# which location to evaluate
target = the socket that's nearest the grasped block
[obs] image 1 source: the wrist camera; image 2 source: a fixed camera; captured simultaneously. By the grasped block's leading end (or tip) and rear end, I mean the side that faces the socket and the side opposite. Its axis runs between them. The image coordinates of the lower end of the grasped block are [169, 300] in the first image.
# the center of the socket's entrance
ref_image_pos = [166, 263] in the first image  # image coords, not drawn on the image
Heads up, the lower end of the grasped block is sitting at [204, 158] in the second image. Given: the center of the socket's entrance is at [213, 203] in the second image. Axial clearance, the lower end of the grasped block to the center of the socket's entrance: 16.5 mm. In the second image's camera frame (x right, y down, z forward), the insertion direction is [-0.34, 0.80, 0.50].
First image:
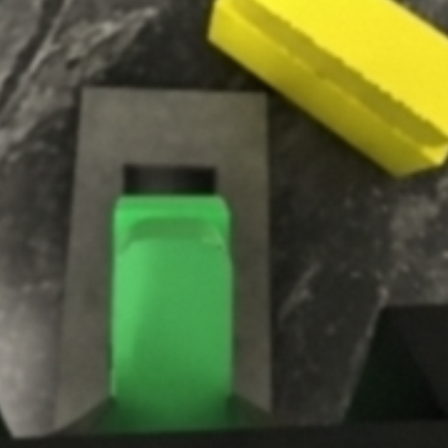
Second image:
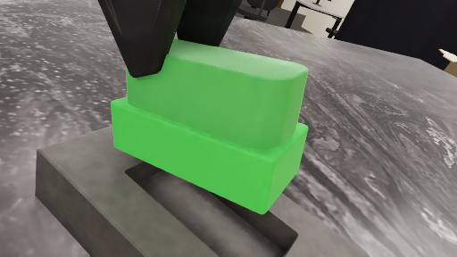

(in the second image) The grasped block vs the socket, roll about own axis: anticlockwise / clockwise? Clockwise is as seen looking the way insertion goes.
anticlockwise
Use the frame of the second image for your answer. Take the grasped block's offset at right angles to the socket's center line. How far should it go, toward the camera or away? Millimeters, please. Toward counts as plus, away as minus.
+2 mm
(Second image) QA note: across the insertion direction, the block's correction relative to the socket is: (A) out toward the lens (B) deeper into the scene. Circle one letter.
A
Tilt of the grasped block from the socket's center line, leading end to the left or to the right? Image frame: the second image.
right
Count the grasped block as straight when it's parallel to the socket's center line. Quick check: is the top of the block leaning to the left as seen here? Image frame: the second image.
Yes.
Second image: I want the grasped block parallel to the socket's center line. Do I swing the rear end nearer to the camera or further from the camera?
nearer
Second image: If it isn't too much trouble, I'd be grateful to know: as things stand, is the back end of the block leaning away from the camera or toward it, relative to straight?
Away
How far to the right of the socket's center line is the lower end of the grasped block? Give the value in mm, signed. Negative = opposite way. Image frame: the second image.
-10
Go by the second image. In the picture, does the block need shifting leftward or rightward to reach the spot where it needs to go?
It needs shifting rightward.
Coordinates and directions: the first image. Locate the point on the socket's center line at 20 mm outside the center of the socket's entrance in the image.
[166, 265]
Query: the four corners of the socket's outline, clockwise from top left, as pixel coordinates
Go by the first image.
[122, 162], [218, 166], [215, 374], [109, 371]
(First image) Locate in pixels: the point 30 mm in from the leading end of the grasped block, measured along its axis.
[172, 347]
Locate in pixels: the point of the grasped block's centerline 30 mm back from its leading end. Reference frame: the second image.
[210, 80]
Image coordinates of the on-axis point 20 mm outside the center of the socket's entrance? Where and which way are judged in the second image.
[230, 165]
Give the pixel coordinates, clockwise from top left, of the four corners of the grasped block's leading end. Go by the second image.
[112, 147], [168, 122], [299, 170], [263, 216]
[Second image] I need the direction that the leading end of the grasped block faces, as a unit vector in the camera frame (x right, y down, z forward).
[-0.10, 0.91, 0.41]
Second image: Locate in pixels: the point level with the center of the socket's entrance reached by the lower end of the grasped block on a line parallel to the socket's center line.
[192, 189]
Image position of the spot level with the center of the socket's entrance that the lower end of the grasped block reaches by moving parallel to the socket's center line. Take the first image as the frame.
[169, 295]
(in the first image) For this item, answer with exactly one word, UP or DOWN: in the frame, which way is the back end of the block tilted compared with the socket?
DOWN
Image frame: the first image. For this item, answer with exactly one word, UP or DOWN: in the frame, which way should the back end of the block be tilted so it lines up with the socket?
UP
